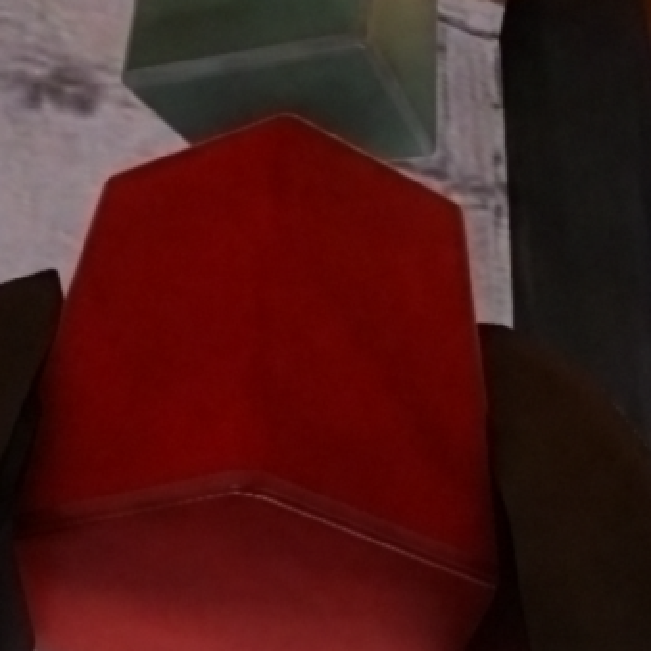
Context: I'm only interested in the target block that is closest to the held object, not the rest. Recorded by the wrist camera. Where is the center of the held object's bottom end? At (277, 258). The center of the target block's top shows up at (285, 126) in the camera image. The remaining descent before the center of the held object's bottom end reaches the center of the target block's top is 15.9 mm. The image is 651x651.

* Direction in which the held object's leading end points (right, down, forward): [0.08, -0.65, 0.76]
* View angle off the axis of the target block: 63 degrees
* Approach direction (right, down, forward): [0.07, -0.90, 0.42]
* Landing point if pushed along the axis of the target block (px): (284, 132)
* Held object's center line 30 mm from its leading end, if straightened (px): (261, 548)
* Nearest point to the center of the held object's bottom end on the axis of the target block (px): (279, 253)
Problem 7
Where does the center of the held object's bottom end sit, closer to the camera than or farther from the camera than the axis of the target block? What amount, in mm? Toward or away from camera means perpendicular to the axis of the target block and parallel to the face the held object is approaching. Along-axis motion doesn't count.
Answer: Farther, 1.7 mm
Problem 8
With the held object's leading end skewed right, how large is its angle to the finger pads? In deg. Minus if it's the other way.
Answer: 1
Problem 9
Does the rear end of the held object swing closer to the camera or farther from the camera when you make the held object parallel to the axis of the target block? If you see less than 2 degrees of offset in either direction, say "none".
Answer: Farther
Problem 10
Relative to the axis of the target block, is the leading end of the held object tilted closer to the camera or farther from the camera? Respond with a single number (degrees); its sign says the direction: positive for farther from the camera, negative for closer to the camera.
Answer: 24
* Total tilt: 24 degrees
